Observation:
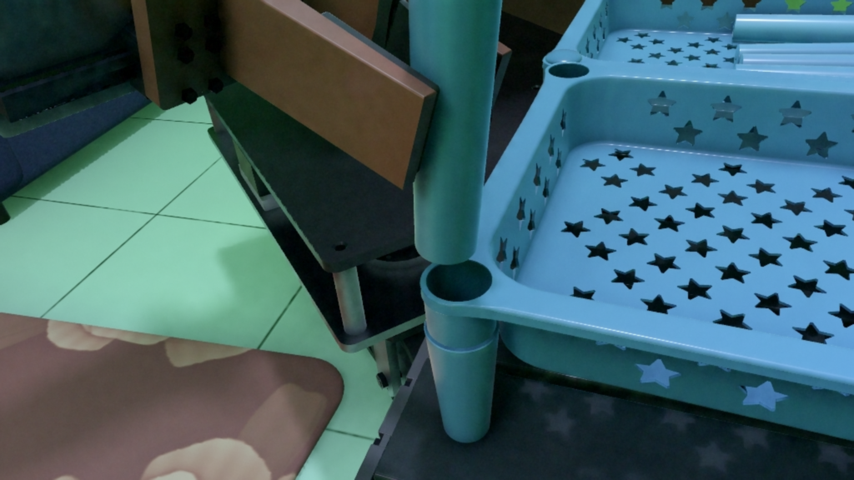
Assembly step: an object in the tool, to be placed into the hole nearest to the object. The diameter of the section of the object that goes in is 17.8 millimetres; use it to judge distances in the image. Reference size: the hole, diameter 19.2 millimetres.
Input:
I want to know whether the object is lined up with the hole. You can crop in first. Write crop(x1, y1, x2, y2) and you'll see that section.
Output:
crop(280, 60, 620, 400)
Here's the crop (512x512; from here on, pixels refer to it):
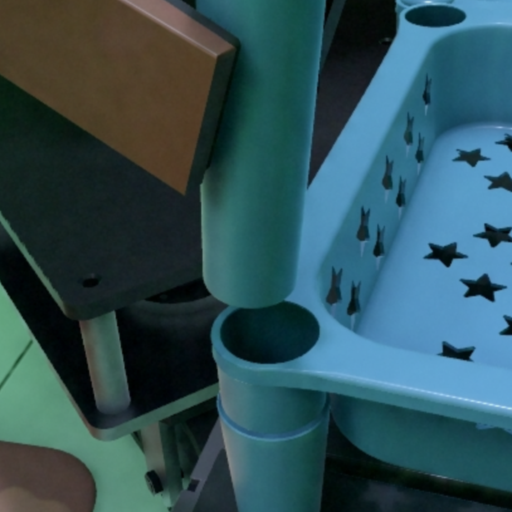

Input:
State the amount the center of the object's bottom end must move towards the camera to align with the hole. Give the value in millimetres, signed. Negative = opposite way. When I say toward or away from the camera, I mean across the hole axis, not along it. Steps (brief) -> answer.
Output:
Leading end at (250, 281), hole at (269, 329)
Gap along the axis ≈ 12.8 mm
Pushed straight in, it lands at (253, 333)
Its miss has a component of 2.4 px closer to the camera
Scale that way ≈ 3.29 px/mm
Offset = 2.4 / 3.29 = 0.7 mm
Answer: -0.7

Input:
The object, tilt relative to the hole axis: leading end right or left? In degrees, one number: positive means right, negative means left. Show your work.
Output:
Leading end at (250, 281)
50 mm back along its center line: (259, 33)
If it were straight, that would be at (232, 25)
The difference has a component of 25.9 px right
At about 6.48 px/mm, that's 25.9 / 6.48 = 4.0 mm
Its back end leans asin(4.0 / 50) = 5° that way, so its leading end points left
Answer: -5

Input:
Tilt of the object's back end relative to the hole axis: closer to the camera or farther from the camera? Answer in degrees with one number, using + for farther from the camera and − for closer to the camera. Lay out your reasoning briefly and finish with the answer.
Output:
Leading end at (250, 281)
50 mm back along its center line: (259, 33)
If it were straight, that would be at (232, 25)
The difference has a component of 7.8 px closer to the camera
At about 2.49 px/mm, that's 7.8 / 2.49 = 3.1 mm
Its back end leans asin(3.1 / 50) = 4° that way, so its leading end points farther from the camera
Answer: -4
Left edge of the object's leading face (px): (203, 281)
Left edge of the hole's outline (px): (220, 332)
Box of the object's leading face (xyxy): [203, 251, 296, 312]
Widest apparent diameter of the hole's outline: 100 px
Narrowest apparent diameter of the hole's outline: 64 px
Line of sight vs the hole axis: 50°
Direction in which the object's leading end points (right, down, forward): [-0.01, 0.77, 0.64]
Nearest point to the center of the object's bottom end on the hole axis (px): (266, 277)
